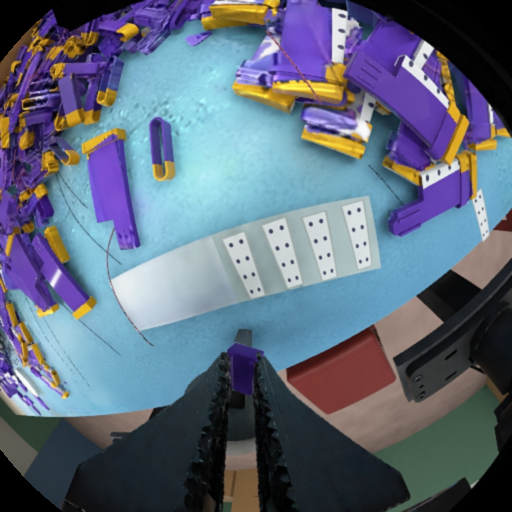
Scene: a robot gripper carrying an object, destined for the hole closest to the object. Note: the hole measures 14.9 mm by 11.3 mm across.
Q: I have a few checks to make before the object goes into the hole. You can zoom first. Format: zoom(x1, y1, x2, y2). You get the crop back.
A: zoom(190, 340, 300, 450)
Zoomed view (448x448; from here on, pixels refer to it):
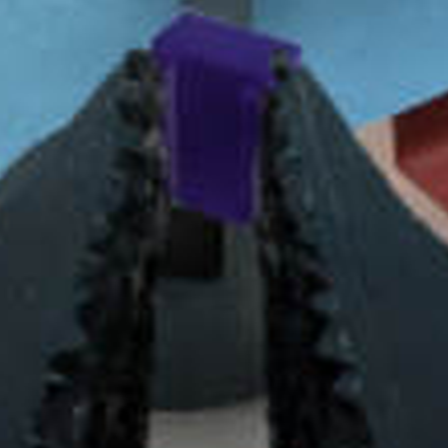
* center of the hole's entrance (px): x=169, y=241
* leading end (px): x=223, y=199
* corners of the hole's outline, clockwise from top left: x=120, y=200, x=233, y=213, x=224, y=283, x=102, y=267
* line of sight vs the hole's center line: 34 degrees
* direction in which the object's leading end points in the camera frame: [-0.04, 0.97, 0.23]
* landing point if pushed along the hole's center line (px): x=223, y=256

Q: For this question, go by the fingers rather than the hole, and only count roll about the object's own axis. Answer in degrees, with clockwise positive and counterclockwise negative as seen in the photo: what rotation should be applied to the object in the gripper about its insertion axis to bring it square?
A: -27°

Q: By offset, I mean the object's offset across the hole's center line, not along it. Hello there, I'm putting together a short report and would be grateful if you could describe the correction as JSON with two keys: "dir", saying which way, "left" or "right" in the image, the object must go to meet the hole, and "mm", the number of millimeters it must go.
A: {"dir": "left", "mm": 6.6}

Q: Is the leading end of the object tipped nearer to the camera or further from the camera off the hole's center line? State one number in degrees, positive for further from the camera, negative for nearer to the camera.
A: -5

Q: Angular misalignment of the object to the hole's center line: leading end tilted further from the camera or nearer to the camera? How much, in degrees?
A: 5 degrees nearer

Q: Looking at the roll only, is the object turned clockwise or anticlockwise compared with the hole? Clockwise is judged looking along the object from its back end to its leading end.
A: clockwise

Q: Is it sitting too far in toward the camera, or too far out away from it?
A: Too far in toward the camera
